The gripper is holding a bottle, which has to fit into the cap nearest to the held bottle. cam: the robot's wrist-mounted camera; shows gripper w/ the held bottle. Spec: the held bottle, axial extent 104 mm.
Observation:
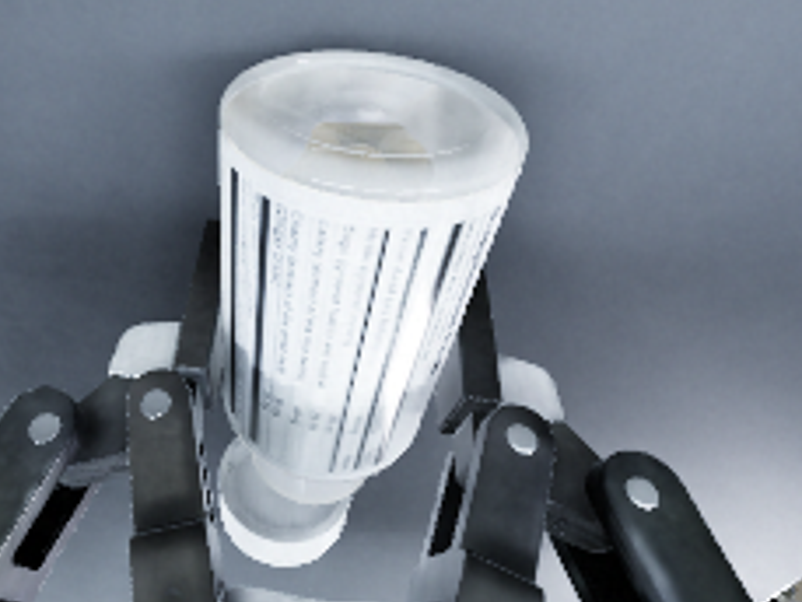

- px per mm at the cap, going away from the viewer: 3.0
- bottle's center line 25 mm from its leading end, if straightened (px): [320, 386]
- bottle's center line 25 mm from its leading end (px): [320, 391]
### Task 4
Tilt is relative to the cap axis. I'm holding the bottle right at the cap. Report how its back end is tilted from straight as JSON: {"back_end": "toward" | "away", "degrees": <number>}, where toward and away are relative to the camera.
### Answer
{"back_end": "toward", "degrees": 4}
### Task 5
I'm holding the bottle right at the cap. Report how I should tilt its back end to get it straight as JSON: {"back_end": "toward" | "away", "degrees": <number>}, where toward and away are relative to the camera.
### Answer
{"back_end": "away", "degrees": 4}
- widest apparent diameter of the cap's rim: 117 px
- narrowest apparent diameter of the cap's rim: 107 px
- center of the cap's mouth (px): [285, 475]
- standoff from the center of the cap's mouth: 14 mm
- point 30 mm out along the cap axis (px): [293, 411]
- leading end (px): [311, 444]
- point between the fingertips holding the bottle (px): [338, 246]
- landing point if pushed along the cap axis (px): [306, 472]
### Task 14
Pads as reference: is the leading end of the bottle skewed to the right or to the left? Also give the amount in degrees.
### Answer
1 deg left
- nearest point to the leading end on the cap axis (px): [289, 447]
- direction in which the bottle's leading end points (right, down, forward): [-0.05, 0.77, 0.63]
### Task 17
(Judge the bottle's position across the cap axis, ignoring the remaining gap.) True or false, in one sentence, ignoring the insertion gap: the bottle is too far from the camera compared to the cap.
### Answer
True, it is too far from the camera.
